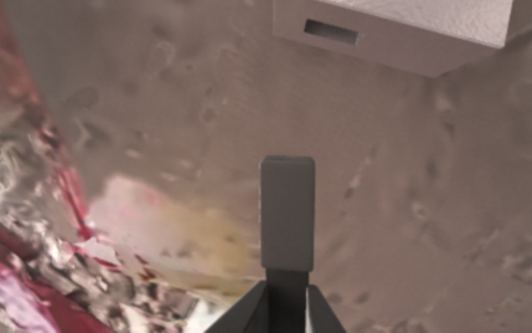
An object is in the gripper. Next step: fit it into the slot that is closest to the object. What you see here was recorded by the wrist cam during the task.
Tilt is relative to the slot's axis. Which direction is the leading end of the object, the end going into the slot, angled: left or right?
left

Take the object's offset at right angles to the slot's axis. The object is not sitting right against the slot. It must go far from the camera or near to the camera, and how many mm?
Near to the camera, by 1.4 mm.

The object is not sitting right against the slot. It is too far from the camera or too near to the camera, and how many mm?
Too far from the camera, by 1.4 mm.

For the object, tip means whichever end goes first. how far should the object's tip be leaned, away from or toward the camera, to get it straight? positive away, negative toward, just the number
+12.4°

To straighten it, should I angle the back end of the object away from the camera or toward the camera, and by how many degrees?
Toward the camera, 12.4 degrees

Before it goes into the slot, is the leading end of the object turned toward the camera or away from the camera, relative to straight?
toward

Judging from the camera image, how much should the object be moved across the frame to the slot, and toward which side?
3.3 mm toward the right

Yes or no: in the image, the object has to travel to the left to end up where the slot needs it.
No
